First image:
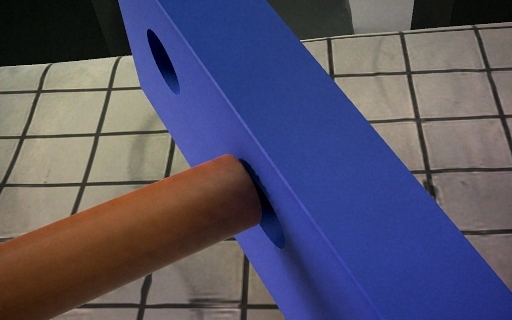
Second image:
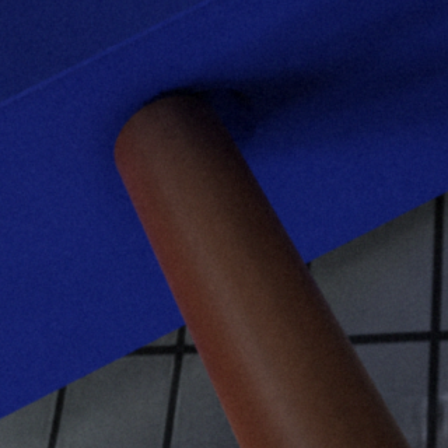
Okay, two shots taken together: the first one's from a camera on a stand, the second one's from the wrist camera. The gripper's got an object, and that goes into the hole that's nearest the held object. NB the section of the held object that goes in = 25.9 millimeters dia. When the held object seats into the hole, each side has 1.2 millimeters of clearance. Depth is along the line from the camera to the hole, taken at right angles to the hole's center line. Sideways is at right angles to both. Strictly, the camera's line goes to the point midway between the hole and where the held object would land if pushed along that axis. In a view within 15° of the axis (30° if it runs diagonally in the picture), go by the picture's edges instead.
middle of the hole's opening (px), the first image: (263, 212)
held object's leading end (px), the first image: (243, 188)
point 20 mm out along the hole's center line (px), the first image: (211, 239)
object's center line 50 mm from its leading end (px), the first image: (100, 250)
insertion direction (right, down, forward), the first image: [0.86, -0.44, 0.27]
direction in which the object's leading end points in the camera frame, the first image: [0.87, -0.36, 0.35]
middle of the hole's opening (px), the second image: (201, 135)
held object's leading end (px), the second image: (167, 140)
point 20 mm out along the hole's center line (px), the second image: (236, 194)
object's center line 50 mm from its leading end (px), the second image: (246, 294)
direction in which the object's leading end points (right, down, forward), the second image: [-0.28, -0.58, 0.77]
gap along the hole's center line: 3.0 mm
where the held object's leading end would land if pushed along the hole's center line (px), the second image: (162, 131)
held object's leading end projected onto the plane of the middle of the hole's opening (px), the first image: (251, 184)
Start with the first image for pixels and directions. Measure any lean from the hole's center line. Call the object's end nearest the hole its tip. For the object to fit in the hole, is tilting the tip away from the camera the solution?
No
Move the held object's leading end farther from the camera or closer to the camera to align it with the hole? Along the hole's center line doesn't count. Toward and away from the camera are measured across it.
farther
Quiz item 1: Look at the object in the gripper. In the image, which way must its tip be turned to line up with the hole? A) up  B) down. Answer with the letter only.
A
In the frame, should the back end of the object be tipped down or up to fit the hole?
down
